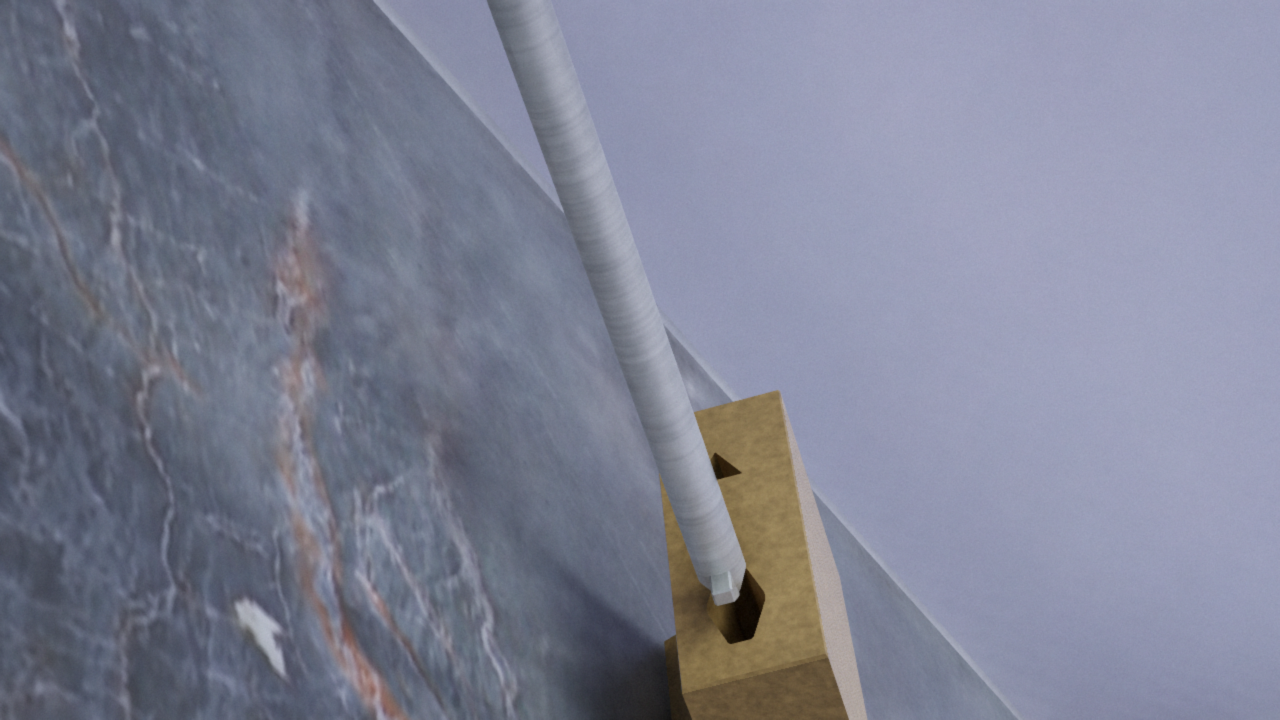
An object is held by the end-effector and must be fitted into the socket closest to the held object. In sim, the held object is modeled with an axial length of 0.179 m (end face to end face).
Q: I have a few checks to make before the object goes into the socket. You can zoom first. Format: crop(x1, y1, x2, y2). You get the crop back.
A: crop(510, 360, 870, 720)
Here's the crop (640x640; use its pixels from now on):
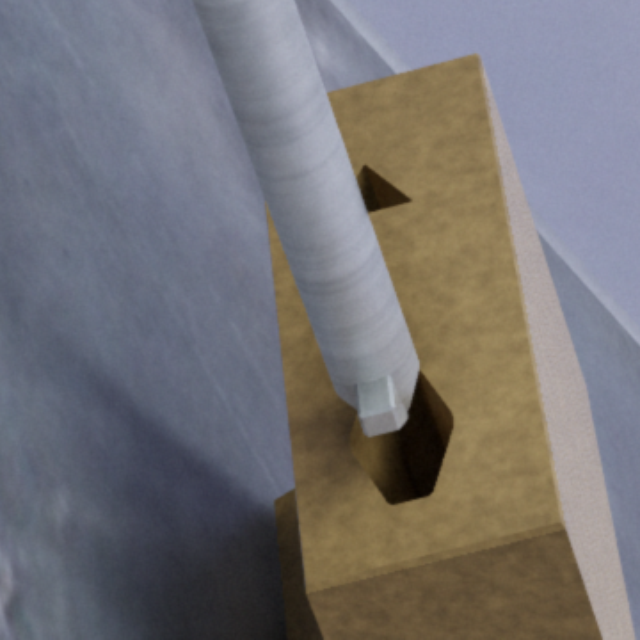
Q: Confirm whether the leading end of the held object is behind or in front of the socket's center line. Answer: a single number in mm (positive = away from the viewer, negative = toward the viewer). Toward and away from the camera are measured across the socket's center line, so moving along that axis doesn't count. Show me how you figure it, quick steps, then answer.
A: Leading end at (388, 409), socket at (401, 431)
Gap along the axis ≈ 2.5 mm
Pushed straight in, it lands at (396, 431)
Its miss has a component of 1.7 px away from the viewer
Scale that way ≈ 8.66 px/mm
Offset = 1.7 / 8.66 = 0.2 mm
Final answer: +0.2
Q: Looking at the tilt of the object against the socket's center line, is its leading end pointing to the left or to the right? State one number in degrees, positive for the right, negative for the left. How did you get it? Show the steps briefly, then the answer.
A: Leading end at (388, 409)
30 mm back along its center line: (288, 126)
If it were straight, that would be at (287, 130)
The difference has a component of 2.3 px to the right
At about 13.41 px/mm, that's 2.3 / 13.41 = 0.2 mm
Its back end leans asin(0.2 / 30) = 0° that way
Final answer: 0
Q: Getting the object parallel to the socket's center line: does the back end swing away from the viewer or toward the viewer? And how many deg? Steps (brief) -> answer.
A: If it were straight, the object would be seen about 47° from end-on
It's seen about 48° from end-on
Its back end leans 48 - 47 = 1° away from the viewer, so its leading end points toward the viewer
Final answer: Toward, 1°
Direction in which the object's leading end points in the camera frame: [0.27, 0.76, 0.58]
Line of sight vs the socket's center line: 47°
